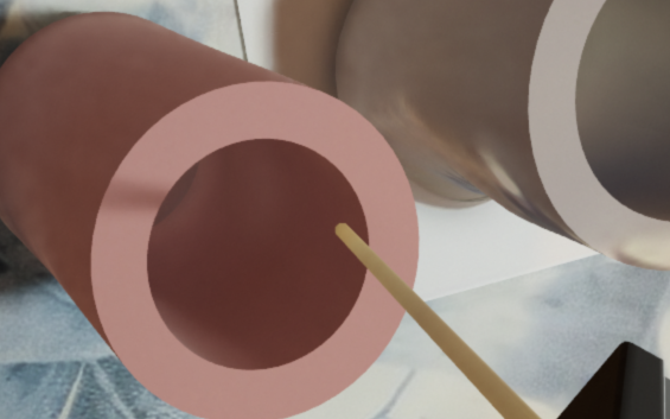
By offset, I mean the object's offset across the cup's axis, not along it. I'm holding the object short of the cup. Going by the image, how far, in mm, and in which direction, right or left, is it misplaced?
12.3 mm, right
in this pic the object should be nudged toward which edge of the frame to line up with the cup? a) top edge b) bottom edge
b
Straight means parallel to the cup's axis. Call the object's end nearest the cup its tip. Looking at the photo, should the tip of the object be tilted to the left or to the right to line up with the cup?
To the left.
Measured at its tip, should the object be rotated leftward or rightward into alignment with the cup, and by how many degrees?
Leftward, 11.8°
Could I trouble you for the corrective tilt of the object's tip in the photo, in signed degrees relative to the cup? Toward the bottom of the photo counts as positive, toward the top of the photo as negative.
-6.4°
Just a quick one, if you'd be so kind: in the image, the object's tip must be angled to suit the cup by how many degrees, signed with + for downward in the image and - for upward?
-6.4°
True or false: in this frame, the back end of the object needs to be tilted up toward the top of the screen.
False
